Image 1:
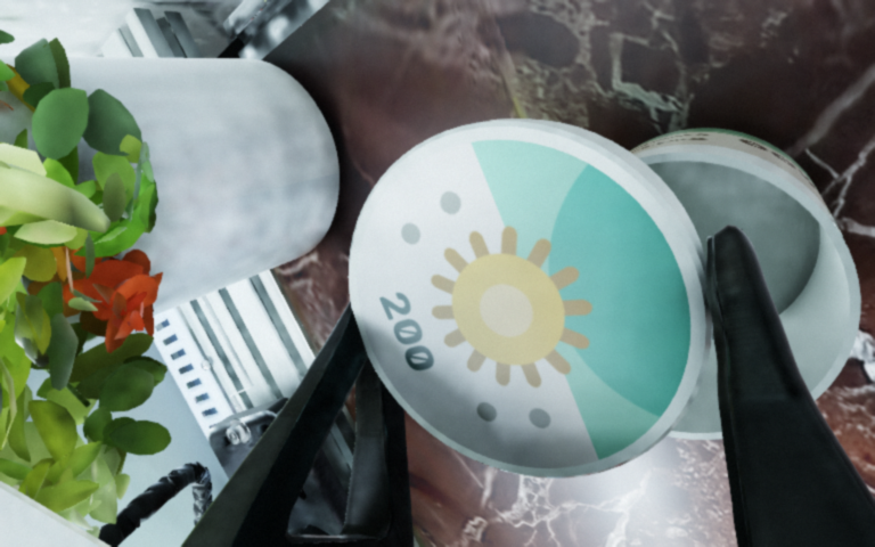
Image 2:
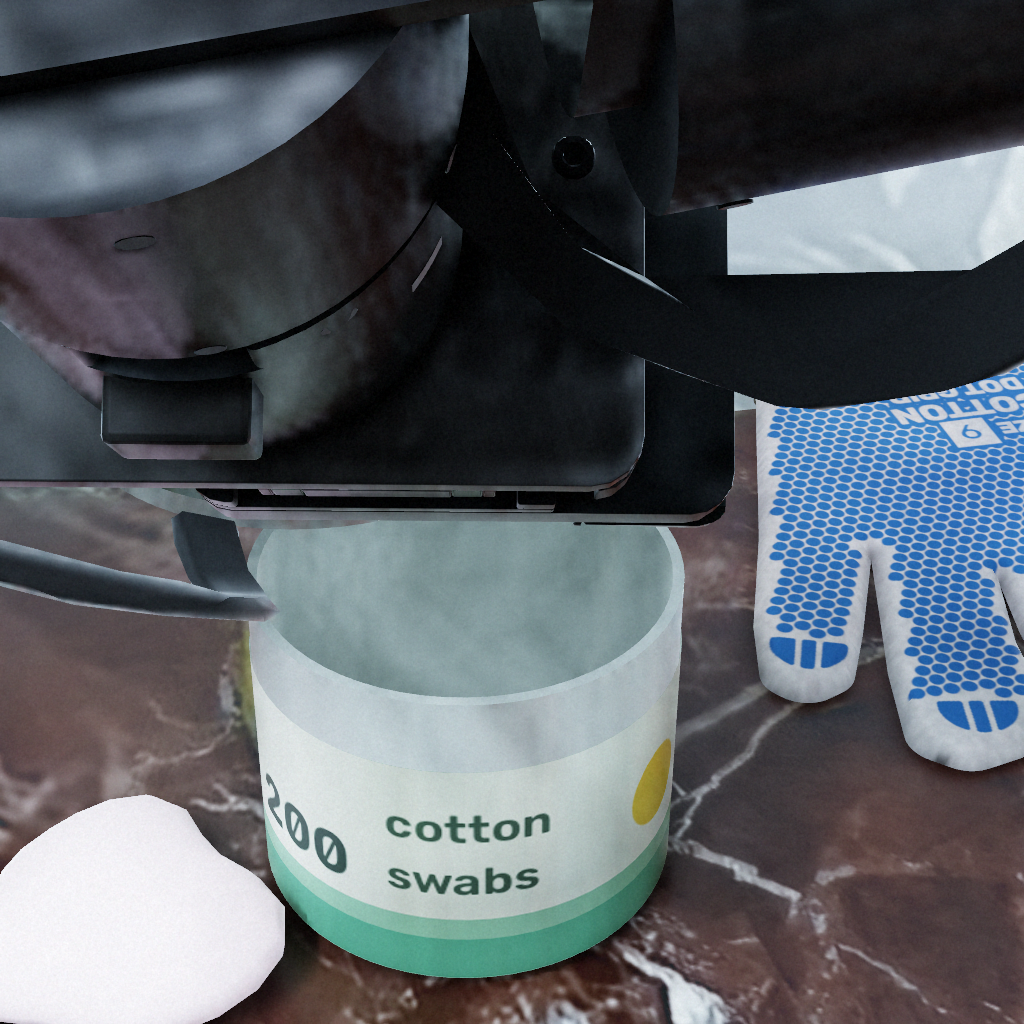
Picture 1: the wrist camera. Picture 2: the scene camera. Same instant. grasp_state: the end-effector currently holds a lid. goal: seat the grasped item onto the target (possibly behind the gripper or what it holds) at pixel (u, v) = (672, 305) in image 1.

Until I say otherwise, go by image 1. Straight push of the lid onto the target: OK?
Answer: No. Move the lid 3.17 cm to the right and 0.62 cm toward the bottom of the picture. Then push it straight on.
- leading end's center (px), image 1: (523, 293)
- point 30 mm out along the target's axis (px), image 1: (656, 355)
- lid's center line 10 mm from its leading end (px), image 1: (509, 308)
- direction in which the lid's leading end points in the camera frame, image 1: [0.45, -0.30, 0.84]
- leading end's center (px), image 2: (307, 400)
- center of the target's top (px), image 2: (465, 565)
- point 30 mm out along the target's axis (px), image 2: (463, 420)
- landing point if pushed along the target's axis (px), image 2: (314, 515)
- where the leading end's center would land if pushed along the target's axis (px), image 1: (553, 264)
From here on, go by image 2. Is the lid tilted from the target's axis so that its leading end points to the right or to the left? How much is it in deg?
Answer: left, 0.8°
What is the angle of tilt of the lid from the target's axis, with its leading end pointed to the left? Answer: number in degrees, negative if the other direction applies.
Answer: 0.8
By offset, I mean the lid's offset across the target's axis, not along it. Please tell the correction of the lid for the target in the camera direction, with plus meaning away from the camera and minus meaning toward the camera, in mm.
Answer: -18.0 mm
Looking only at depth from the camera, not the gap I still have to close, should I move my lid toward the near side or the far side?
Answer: Toward the near side.
